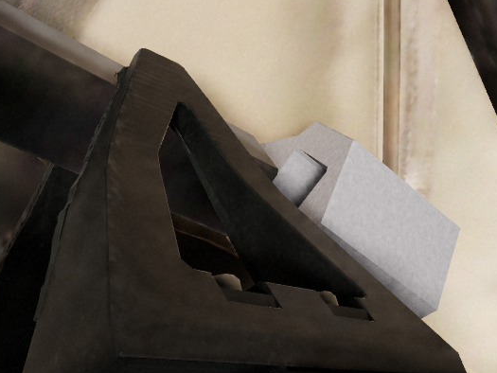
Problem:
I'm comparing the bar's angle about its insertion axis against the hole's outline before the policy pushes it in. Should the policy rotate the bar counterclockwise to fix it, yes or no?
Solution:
Yes.
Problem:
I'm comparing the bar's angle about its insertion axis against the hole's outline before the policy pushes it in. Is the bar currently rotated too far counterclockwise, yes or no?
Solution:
No.
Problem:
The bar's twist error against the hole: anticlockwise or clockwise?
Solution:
The twist error is clockwise.
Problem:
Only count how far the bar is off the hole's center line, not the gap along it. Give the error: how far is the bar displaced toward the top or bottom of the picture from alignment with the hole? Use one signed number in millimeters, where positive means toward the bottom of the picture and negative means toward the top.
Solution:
+5.2 mm
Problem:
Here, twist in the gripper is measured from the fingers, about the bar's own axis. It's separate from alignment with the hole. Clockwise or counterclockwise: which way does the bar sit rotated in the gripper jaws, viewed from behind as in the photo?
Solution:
Counterclockwise
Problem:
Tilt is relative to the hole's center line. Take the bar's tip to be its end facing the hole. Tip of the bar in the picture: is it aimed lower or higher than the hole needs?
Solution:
higher
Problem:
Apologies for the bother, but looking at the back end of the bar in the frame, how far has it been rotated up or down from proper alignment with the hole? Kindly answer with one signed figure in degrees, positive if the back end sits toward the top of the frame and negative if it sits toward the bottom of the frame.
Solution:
-9°
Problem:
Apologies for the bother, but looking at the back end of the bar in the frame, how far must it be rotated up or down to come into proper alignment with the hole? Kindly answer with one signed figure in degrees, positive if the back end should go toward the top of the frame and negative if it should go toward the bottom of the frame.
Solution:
+9°
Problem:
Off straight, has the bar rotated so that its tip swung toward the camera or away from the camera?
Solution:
Away from the camera
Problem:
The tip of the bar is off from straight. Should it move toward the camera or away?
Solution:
toward
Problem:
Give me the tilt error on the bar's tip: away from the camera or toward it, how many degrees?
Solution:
Away from the camera, 10°
